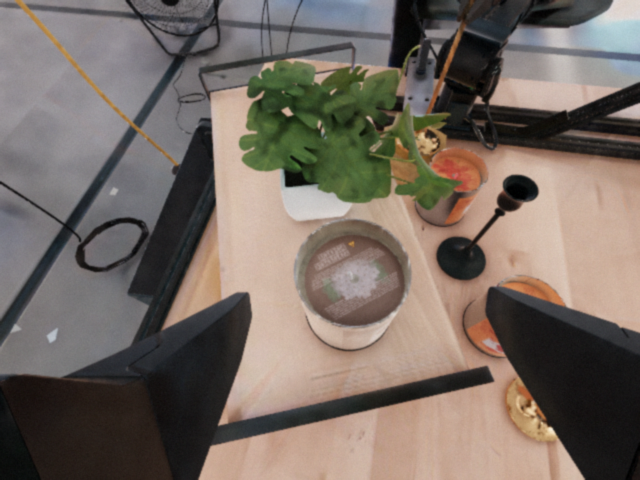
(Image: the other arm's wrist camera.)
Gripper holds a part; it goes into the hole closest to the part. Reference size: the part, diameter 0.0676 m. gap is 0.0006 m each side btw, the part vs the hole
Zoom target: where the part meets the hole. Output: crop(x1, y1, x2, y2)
crop(290, 0, 570, 280)
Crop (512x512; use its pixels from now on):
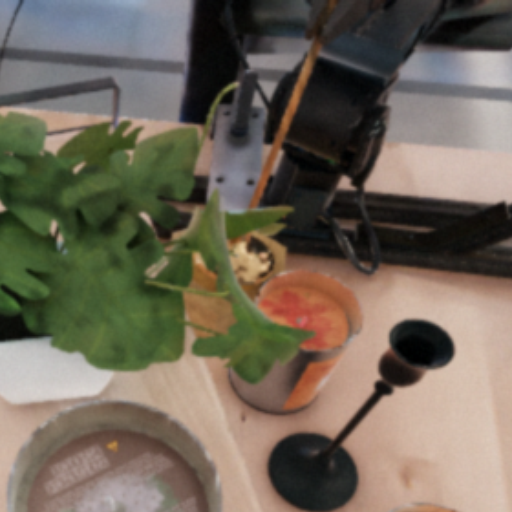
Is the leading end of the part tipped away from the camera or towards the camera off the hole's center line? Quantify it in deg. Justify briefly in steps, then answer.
If it were straight, the part would be seen about 46° from end-on
It's seen about 55° from end-on
Its tail end leans 55 - 46 = 9° away from the camera, so its leading end points towards the camera
Final answer: towards, 9°
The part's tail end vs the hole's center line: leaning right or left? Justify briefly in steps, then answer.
Leading end at (232, 258)
50 mm back along its center line: (253, 204)
If it were straight, that would be at (247, 209)
The difference has a component of 4.7 px right
At about 1.34 px/mm, that's 4.7 / 1.34 = 3.5 mm
Its tail end leans asin(3.5 / 50) = 4° that way, so its leading end points left
Final answer: right
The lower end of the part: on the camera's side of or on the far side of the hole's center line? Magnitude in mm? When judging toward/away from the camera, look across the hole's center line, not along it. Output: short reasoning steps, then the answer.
Leading end at (232, 258), hole at (225, 263)
Gap along the axis ≈ 14.7 mm
Pushed straight in, it lands at (228, 270)
Its miss has a component of 6.7 px towards the camera
Scale that way ≈ 0.87 px/mm
Offset = 6.7 / 0.87 = 7.7 mm
Final answer: camera's side, 7.7 mm
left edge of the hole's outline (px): (186, 254)
